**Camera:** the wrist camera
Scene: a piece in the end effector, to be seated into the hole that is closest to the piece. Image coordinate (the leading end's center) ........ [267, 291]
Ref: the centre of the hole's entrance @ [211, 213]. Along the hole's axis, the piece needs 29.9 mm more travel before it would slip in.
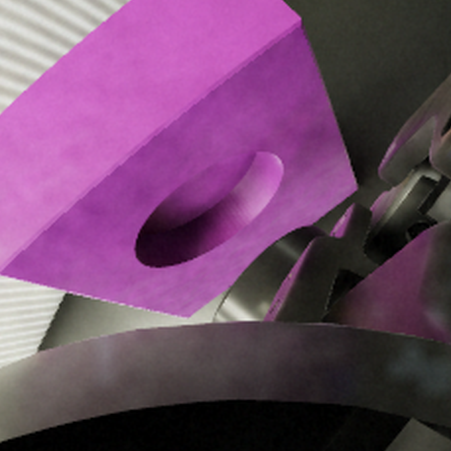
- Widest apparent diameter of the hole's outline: 174 px
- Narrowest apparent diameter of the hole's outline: 72 px
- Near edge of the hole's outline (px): [187, 179]
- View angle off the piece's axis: 69°
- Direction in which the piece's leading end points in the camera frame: [-0.70, -0.59, 0.41]
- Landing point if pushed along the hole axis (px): [212, 212]
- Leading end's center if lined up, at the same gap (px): [266, 292]

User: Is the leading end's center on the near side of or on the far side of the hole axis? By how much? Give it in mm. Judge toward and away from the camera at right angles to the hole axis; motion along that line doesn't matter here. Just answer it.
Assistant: Far side, 0.2 mm

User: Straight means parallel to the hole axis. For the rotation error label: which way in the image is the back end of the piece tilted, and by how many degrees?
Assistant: Right, 13°

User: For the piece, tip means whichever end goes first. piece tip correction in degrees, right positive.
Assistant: 13

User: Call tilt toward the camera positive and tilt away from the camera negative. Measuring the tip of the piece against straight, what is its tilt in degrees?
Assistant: -7°

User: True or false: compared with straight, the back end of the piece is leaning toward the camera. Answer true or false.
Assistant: true
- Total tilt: 15°
